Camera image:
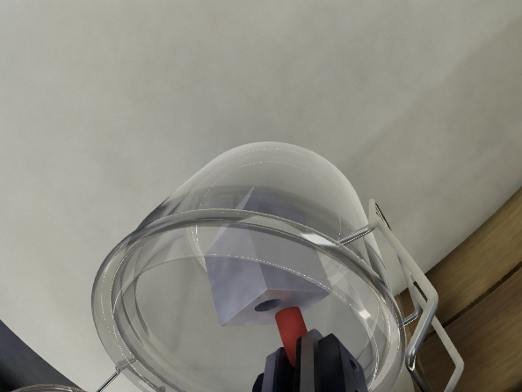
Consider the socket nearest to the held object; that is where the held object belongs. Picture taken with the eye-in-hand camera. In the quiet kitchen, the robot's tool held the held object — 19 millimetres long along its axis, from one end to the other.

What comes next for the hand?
Shift the held object 5.4 mm to the left and 4.9 mm toward the viewer. Then push it straight in.
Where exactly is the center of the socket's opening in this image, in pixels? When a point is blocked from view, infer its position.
(268, 305)
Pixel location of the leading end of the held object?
(286, 311)
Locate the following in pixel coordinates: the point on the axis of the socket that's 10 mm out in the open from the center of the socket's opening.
(277, 332)
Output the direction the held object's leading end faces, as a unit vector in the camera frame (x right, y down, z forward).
[-0.30, -0.83, 0.48]
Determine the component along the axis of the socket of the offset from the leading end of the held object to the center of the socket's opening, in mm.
2.5 mm
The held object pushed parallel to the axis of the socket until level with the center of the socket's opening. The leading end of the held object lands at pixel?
(284, 305)
